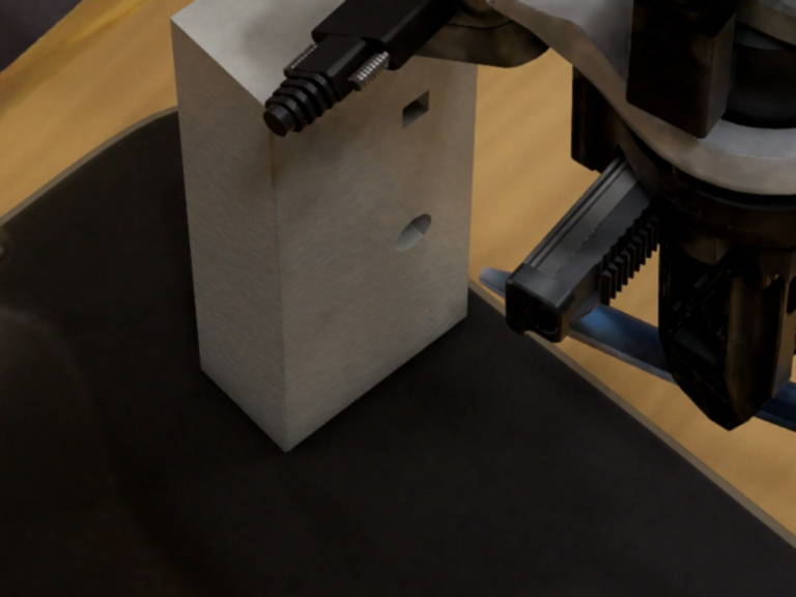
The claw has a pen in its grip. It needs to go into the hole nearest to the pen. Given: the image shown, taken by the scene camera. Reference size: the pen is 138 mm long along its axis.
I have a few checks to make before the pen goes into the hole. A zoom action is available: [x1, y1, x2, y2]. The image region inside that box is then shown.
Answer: [300, 90, 620, 410]
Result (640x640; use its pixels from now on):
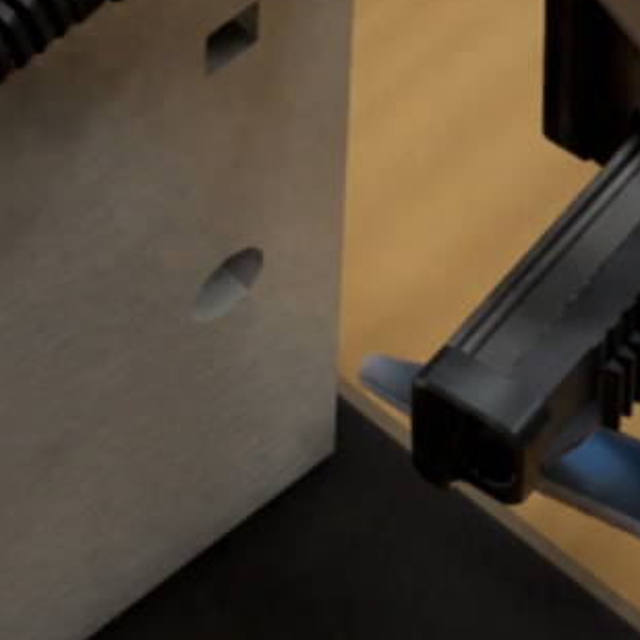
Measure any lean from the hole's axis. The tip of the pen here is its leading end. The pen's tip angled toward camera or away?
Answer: away
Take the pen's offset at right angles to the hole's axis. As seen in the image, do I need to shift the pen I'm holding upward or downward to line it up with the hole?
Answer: downward
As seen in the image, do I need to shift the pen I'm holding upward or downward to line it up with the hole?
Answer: downward
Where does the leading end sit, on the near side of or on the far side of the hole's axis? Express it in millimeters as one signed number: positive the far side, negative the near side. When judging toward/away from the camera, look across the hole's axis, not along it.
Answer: -4.8
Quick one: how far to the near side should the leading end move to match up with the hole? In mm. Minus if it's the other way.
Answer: -4.8
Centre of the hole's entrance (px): (227, 284)
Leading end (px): (368, 369)
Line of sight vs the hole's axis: 66 degrees
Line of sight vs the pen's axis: 58 degrees
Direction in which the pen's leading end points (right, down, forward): [-0.77, -0.33, 0.55]
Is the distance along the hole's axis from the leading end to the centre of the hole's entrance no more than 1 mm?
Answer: No
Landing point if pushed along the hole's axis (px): (237, 248)
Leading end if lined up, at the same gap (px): (357, 405)
